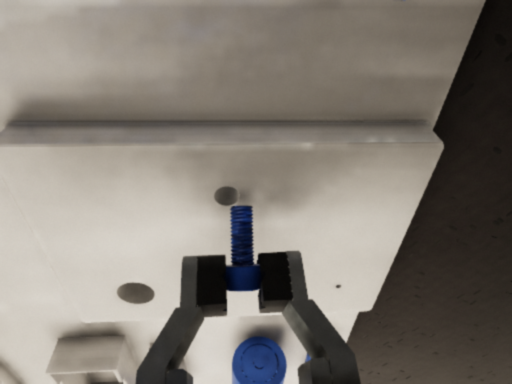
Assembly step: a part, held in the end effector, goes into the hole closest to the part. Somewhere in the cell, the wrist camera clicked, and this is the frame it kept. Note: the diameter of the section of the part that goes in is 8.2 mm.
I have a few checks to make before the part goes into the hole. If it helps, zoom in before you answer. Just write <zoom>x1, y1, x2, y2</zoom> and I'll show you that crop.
<zoom>150, 160, 320, 330</zoom>
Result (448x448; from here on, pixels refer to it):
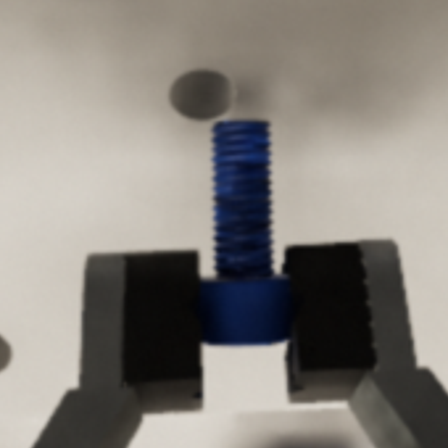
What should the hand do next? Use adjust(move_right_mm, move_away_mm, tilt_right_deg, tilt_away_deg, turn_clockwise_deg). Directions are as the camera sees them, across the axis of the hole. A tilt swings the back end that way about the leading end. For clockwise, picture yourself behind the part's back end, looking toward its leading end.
adjust(-5.2, -0.2, 0, -42, 0)
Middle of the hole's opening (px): [202, 96]
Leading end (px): [241, 122]
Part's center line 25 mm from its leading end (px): [244, 313]
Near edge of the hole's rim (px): [201, 70]
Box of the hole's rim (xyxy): [170, 70, 234, 120]
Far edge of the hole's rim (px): [203, 120]
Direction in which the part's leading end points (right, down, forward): [-0.03, -0.99, 0.14]
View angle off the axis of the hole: 40.4 degrees
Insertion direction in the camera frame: [-0.06, -0.64, 0.77]
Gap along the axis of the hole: 5.5 mm
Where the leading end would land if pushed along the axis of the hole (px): [239, 96]
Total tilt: 42.3 degrees
